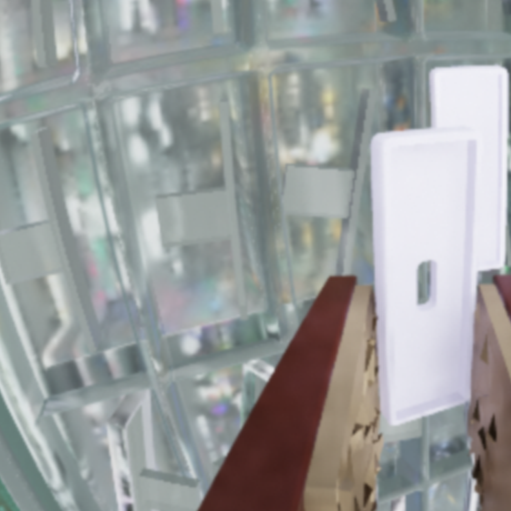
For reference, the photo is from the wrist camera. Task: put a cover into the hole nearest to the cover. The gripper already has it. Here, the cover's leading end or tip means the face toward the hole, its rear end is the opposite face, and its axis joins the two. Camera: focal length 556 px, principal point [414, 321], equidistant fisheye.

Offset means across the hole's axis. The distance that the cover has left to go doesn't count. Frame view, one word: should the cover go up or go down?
up
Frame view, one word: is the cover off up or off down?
down
